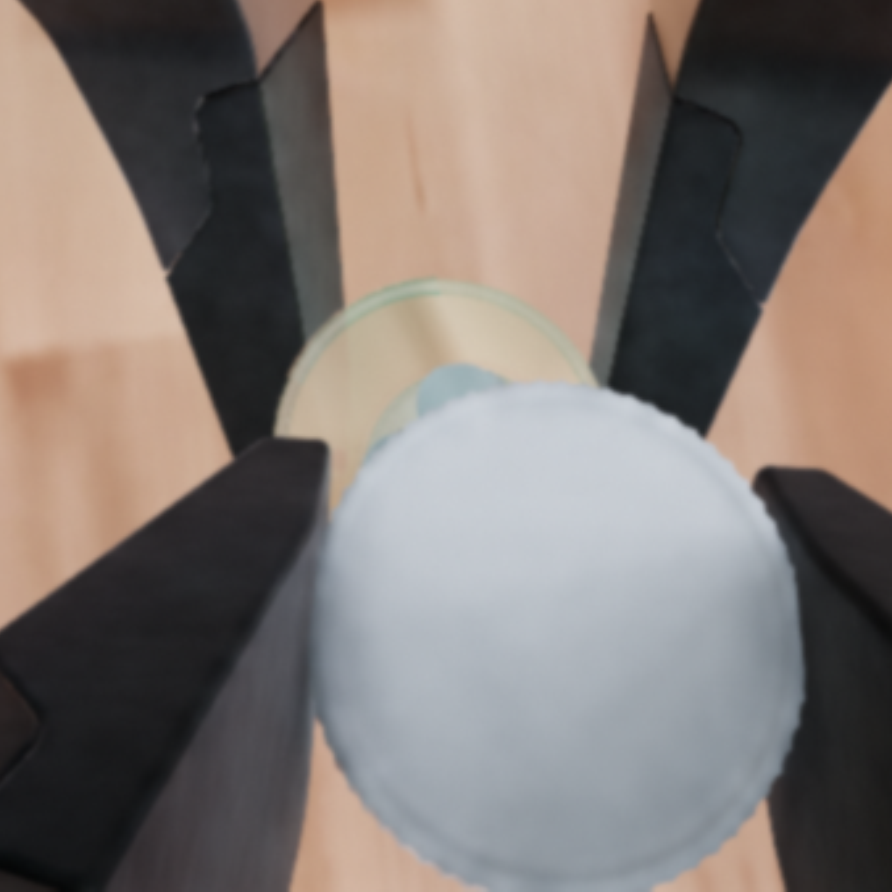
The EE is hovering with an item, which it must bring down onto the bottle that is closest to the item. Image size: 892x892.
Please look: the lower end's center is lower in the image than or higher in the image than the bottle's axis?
lower
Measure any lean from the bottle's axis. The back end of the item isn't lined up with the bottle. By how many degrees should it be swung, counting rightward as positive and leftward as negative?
-4°
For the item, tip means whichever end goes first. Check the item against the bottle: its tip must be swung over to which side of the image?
Right
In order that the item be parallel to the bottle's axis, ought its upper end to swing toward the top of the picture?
no
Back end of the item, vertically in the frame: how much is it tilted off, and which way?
11°, up
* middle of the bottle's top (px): (440,449)
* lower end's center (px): (545,642)
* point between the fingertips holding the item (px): (533,545)
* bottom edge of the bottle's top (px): (443,629)
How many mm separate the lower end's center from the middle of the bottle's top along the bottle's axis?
Hard to tell when looking along the axis: probably 13 to 26 mm. A look from the side would settle it.
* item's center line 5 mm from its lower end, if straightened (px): (547,647)
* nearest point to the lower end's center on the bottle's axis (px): (429,434)
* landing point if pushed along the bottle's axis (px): (538,625)
